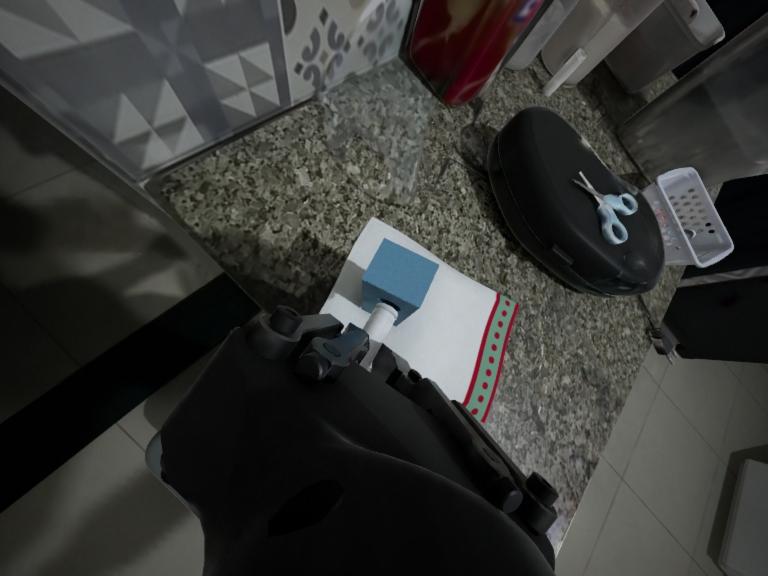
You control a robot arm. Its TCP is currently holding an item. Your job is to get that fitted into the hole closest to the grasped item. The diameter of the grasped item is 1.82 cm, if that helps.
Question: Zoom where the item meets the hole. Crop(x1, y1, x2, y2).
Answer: crop(330, 270, 430, 370)
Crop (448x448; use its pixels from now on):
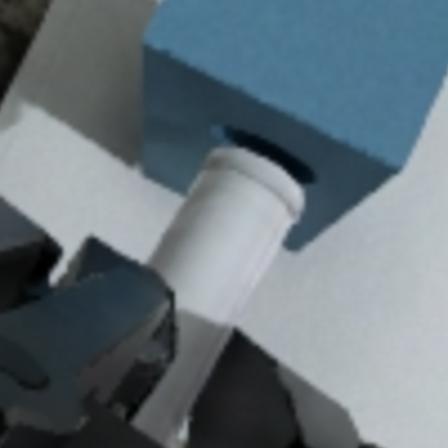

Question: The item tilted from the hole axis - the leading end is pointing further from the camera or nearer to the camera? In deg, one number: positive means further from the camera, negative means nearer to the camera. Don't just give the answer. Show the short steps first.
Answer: If it were straight, the item would be seen about 78° from end-on
It's seen about 67° from end-on
Its back end leans 78 - 67 = 11° nearer to the camera, so its leading end points further from the camera
Answer: 11

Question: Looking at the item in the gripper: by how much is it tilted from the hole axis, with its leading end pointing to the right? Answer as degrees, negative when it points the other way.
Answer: 3
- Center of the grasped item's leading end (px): (257, 177)
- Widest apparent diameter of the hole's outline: 118 px
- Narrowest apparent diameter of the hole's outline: 28 px
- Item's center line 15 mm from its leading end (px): (214, 252)
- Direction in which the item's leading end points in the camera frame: [0.46, -0.76, 0.45]
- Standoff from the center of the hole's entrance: 2.9 mm
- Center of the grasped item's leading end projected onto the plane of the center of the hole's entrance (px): (265, 162)
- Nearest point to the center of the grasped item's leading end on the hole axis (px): (255, 170)
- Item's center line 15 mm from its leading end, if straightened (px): (217, 258)
